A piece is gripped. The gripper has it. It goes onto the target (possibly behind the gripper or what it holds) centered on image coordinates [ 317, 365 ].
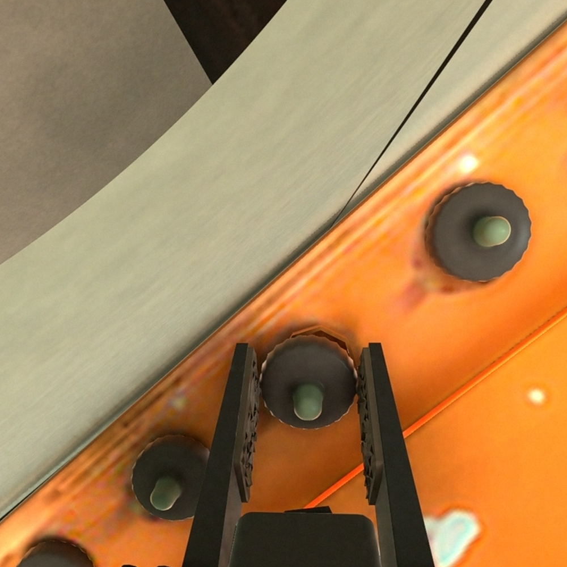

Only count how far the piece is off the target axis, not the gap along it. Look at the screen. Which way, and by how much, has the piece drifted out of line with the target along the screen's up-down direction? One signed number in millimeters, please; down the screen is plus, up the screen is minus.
+3.3 mm
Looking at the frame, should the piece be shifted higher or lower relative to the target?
Higher
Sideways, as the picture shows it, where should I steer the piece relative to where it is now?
Further right
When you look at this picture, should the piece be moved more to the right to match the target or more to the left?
right
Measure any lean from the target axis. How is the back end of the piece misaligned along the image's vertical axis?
Tilted down
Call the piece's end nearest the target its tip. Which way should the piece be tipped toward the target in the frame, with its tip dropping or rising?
dropping
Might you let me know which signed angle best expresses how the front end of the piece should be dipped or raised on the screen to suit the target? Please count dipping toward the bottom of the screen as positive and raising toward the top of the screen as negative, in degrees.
+13°
